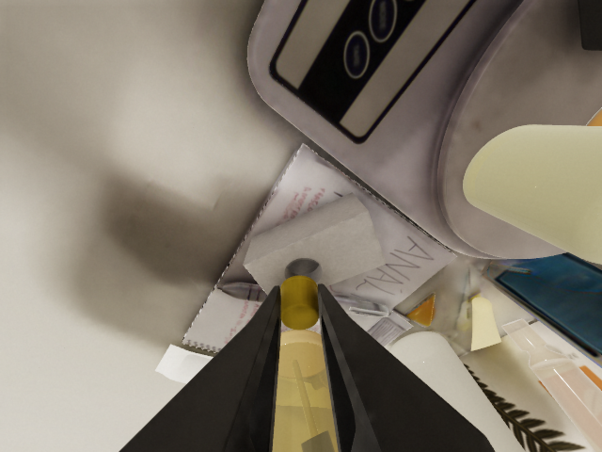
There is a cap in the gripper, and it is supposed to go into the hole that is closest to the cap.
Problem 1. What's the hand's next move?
Shift the cap 3.2 mm right and 4.7 mm towards the camera. Then guide it straight in.
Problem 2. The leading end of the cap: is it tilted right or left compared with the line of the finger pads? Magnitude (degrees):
0°
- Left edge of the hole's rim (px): (284, 274)
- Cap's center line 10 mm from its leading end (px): (299, 303)
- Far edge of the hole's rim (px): (304, 287)
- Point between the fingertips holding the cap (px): (299, 293)
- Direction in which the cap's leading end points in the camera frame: [-0.03, -0.46, 0.89]
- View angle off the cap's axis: 46°
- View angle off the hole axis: 42°
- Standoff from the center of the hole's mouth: 8.3 mm
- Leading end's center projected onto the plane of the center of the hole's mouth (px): (298, 279)
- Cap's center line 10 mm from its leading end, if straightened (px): (299, 303)
